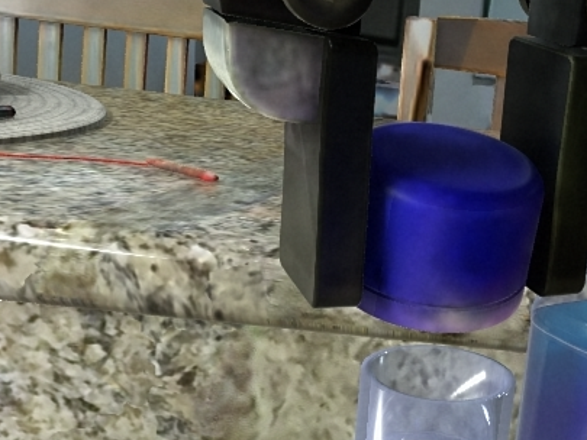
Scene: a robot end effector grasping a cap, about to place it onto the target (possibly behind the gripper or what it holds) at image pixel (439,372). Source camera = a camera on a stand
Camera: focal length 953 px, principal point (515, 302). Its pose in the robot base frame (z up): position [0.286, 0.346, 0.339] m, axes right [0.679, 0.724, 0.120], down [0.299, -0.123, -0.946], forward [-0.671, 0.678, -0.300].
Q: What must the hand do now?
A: Swing the cap's top 4 deg left and 13 deg farther from the camera, pivoting on its bottom. Move the cap 3.4 mm right and 1.4 mm closer to the camera. Then slide it straight on.
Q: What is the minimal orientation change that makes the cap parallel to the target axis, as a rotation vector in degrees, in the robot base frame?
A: [-5, -13, 0]
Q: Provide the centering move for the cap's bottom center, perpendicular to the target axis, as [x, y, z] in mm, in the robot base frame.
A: [3.3, 1.7, 0.0]
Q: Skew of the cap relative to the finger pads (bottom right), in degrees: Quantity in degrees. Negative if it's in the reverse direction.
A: 0
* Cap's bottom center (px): (427, 279)
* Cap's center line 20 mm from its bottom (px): (447, 164)
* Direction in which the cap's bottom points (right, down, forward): [-0.20, 0.84, 0.50]
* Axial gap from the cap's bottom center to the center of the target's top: 15.1 mm
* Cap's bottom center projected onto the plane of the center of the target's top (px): (418, 367)
